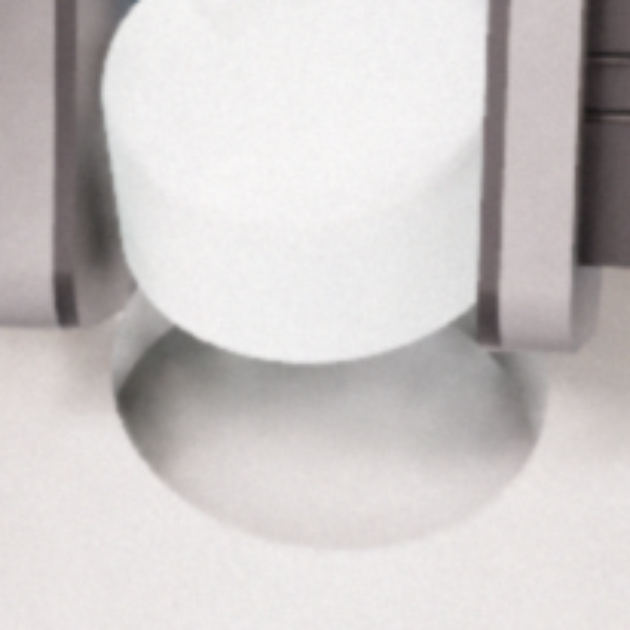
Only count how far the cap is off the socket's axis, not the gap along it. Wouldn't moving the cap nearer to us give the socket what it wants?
Yes
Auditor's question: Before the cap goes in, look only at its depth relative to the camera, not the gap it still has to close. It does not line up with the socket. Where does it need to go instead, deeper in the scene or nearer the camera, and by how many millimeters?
Nearer the camera, 5.9 mm
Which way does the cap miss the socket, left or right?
left
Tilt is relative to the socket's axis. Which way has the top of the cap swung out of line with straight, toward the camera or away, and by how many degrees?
Away from the camera, 2.1°
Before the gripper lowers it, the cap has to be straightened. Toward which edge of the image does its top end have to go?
Right
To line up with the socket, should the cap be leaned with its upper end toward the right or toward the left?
Its upper end should be leaned toward the right.
